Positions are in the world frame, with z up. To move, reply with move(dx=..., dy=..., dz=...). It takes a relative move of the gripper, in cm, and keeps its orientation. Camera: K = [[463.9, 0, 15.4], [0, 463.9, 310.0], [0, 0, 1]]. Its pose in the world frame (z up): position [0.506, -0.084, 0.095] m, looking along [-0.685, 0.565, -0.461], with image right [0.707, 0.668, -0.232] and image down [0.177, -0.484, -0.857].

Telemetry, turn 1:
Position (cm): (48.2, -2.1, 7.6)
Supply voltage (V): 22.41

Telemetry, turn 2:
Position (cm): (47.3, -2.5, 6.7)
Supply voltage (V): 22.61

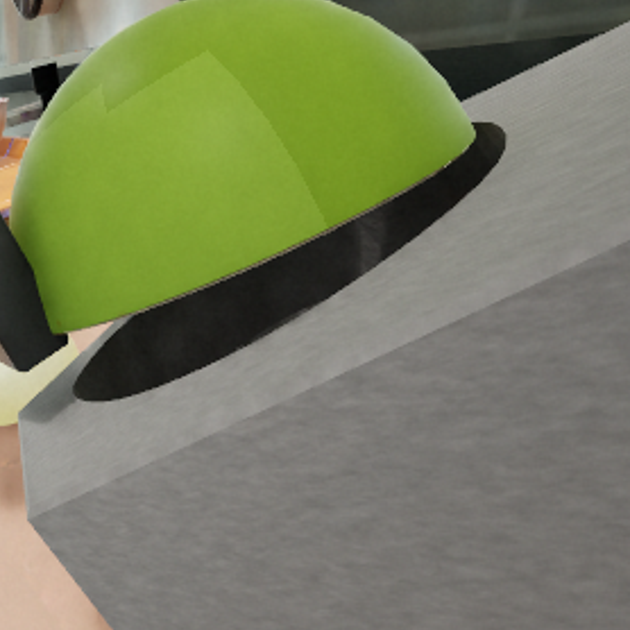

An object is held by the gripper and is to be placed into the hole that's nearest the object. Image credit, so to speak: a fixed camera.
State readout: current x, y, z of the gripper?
(47.3, -2.5, 6.7)
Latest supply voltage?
22.61 V
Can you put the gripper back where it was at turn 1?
move(dx=0.9, dy=0.4, dz=0.9)
